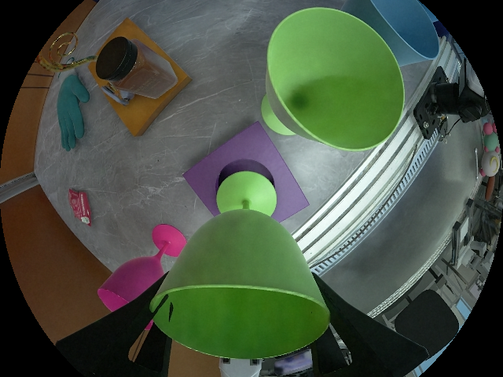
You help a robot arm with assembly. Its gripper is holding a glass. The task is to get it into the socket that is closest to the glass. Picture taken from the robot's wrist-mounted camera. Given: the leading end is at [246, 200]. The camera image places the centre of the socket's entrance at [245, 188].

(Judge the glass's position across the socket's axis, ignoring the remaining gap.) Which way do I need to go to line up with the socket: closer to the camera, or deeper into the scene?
Closer to the camera.

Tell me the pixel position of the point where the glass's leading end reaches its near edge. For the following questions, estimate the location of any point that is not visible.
[250, 171]

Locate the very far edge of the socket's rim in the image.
[241, 215]

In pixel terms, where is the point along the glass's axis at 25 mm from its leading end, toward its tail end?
[245, 209]

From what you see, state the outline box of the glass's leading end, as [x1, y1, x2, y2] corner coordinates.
[216, 170, 276, 226]

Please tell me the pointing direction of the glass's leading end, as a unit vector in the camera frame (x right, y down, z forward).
[0.00, -0.32, 0.95]

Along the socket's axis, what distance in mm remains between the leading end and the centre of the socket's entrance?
Can't tell exactly at this size: probably 0 to 13 mm. A closer look would settle it.

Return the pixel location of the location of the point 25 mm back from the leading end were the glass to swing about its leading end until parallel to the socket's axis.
[245, 208]

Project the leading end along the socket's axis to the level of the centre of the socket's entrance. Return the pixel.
[246, 198]
